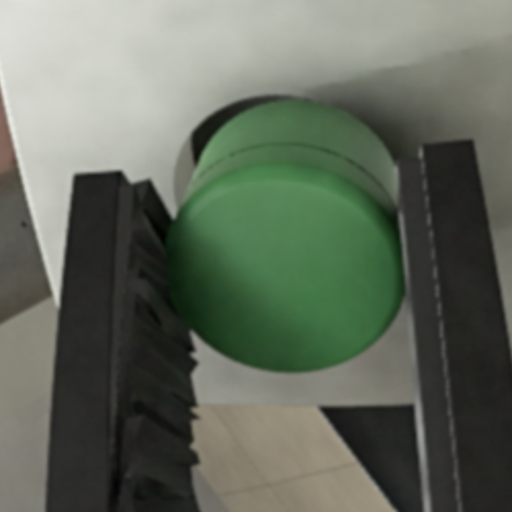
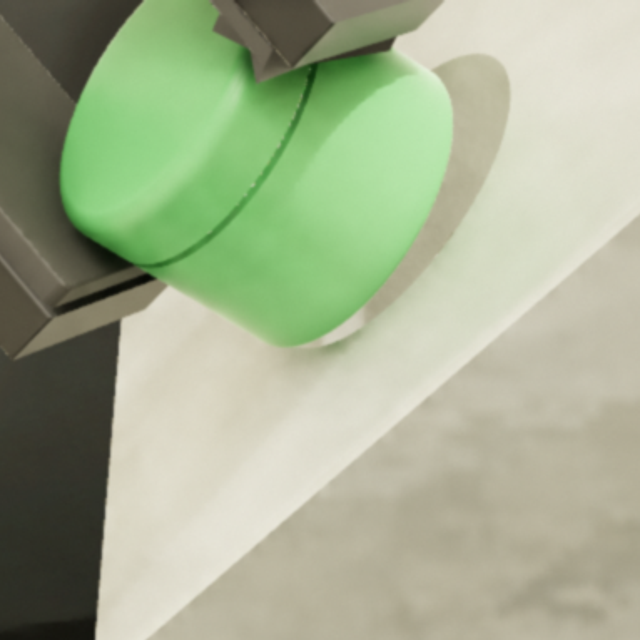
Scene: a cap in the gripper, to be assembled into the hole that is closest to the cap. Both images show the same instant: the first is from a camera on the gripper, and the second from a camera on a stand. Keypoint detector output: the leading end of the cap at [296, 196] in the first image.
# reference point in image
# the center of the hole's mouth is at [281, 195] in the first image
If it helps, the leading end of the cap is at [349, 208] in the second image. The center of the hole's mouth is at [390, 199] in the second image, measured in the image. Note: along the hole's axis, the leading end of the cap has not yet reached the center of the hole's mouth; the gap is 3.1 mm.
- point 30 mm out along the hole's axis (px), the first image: [261, 314]
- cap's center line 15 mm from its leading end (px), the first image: [289, 242]
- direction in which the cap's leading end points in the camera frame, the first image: [0.03, -0.28, 0.96]
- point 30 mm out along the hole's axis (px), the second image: [164, 33]
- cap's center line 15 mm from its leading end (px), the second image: [235, 137]
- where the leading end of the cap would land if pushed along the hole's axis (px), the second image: [372, 225]
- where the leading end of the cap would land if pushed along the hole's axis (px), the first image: [298, 186]
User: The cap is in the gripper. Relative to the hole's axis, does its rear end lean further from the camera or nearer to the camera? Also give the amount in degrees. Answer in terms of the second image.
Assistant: 5 deg nearer
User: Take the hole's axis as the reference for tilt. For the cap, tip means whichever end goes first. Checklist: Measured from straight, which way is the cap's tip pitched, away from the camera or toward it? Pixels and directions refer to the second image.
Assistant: The tip is pitched 5° away from the camera.
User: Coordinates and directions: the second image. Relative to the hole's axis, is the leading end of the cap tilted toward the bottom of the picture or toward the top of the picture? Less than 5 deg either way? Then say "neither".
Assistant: neither
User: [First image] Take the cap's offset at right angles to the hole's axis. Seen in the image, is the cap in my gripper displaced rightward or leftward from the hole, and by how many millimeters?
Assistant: Rightward, 2.4 mm
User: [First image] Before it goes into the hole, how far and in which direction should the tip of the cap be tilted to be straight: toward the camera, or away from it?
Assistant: 6° toward the camera
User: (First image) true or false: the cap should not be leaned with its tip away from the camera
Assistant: true
